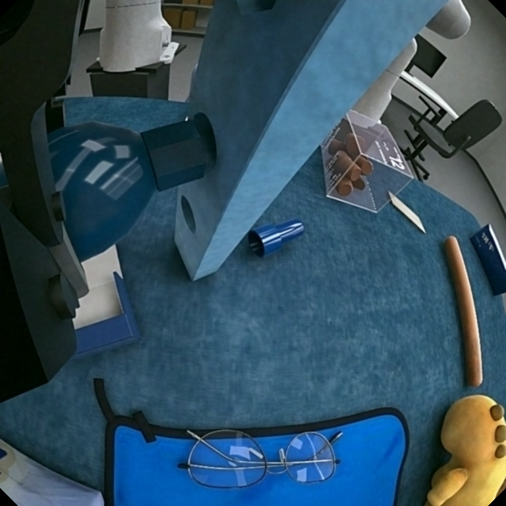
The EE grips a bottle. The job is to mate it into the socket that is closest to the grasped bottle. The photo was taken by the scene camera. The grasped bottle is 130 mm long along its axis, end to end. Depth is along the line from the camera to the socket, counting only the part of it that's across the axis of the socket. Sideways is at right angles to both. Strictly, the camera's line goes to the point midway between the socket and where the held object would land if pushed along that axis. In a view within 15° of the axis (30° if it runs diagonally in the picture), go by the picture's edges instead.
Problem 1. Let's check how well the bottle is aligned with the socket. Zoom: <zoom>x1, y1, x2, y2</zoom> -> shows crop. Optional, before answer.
<zoom>10, 0, 300, 290</zoom>
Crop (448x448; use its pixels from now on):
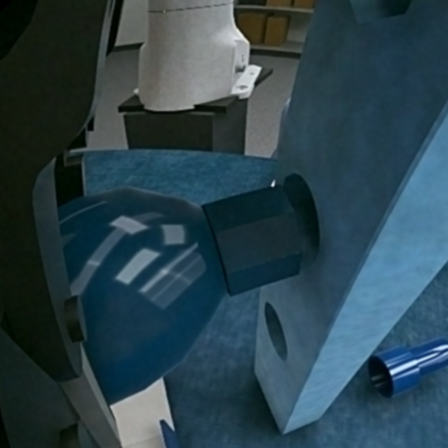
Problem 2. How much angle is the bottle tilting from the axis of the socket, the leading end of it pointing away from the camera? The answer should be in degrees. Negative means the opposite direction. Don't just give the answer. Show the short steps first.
If it were straight, the bottle would be seen about 72° from end-on
It's seen about 75° from end-on
Its tail end leans 75 - 72 = 3° farther from the camera, so its leading end points closer to the camera
So: -3
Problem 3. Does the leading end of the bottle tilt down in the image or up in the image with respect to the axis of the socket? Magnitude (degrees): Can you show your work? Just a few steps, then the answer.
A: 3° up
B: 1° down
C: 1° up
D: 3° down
Leading end at x=285, y=228
30 mm back along its center line: x=152, y=274
If it were straight, that would be at x=149, y=266
The difference has a component of 8.3 px down in the image
At about 4.78 px/mm, that's 8.3 / 4.78 = 1.7 mm
Its tail end leans asin(1.7 / 30) = 3° that way, so its leading end points up in the image
So: A
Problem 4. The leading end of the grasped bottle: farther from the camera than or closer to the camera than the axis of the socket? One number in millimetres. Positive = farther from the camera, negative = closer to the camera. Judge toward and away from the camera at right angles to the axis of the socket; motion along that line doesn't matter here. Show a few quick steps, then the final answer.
Leading end at x=285, y=228, socket at x=297, y=221
Gap along the axis ≈ 3.8 mm
Pushed straight in, it lands at x=301, y=225
Its miss has a component of 2.6 px closer to the camera
Scale that way ≈ 1.58 px/mm
Offset = 2.6 / 1.58 = 1.6 mm
So: -1.6
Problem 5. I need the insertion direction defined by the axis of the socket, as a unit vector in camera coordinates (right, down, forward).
[0.84, -0.35, 0.41]
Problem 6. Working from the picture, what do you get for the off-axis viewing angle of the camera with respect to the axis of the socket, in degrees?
70
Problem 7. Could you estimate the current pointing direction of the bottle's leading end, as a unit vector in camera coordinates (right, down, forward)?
[0.86, -0.38, 0.34]
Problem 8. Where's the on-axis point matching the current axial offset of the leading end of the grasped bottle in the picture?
x=282, y=224
